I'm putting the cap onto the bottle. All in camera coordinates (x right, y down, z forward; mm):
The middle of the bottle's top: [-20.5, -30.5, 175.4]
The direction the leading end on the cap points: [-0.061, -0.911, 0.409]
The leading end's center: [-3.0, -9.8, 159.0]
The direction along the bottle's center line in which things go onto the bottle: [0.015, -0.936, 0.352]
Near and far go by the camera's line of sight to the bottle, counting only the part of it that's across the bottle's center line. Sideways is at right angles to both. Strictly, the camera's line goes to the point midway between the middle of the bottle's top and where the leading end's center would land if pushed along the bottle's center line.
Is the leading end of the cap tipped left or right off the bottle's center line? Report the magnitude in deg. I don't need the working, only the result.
Left, 4.1 deg

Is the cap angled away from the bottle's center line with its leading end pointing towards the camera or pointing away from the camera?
Away

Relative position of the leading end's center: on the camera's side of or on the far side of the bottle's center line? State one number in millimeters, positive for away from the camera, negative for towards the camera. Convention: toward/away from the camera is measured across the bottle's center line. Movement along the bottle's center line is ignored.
-10

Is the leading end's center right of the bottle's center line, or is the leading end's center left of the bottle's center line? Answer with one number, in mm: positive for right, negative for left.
17
